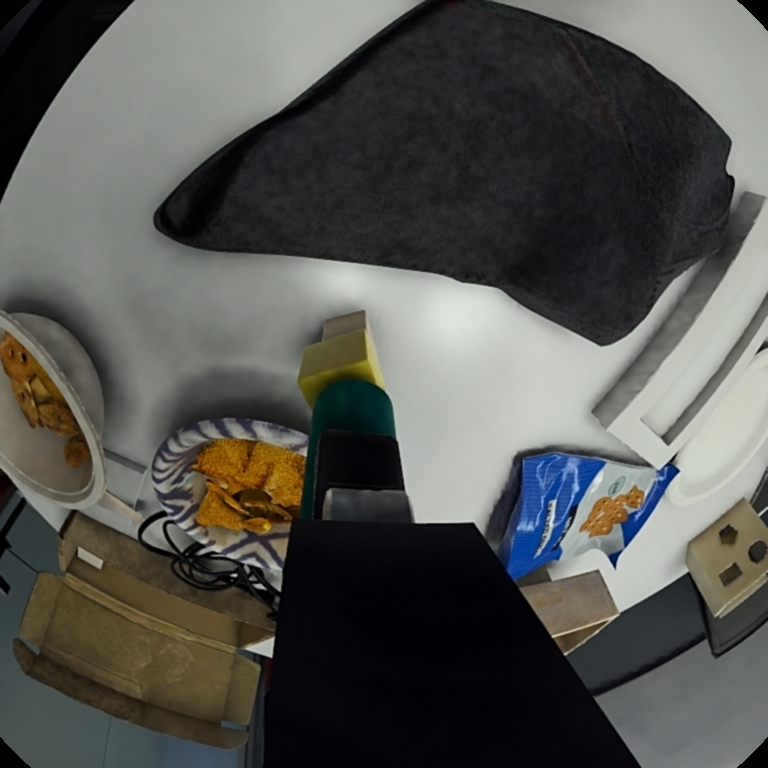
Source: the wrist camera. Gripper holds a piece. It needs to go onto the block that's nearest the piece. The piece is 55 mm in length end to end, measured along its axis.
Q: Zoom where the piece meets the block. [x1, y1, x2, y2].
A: [250, 290, 440, 480]
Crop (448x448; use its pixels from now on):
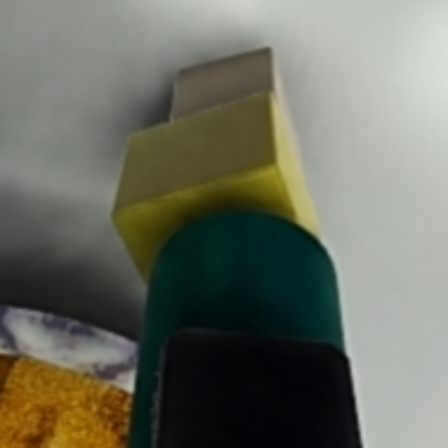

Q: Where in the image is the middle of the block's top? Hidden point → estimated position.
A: [222, 262]

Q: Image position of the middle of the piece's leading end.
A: [243, 285]

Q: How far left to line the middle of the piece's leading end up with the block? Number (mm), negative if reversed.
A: 3.6

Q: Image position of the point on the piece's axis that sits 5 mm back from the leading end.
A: [243, 305]

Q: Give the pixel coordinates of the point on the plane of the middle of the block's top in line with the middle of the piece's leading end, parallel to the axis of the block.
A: [243, 260]

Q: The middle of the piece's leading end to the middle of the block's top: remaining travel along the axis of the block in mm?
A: 7.0 mm

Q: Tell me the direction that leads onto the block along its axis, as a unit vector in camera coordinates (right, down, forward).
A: [-0.07, -0.53, 0.84]

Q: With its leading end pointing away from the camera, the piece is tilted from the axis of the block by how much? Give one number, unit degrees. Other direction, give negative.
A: -4

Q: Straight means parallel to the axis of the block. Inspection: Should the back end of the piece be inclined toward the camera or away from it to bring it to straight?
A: The back end should be inclined 4° toward the camera.

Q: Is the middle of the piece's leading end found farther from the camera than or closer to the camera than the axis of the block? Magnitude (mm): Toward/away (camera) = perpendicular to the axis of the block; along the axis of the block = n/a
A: closer, 0.5 mm

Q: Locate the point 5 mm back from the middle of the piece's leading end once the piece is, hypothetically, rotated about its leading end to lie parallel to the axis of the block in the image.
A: [243, 304]
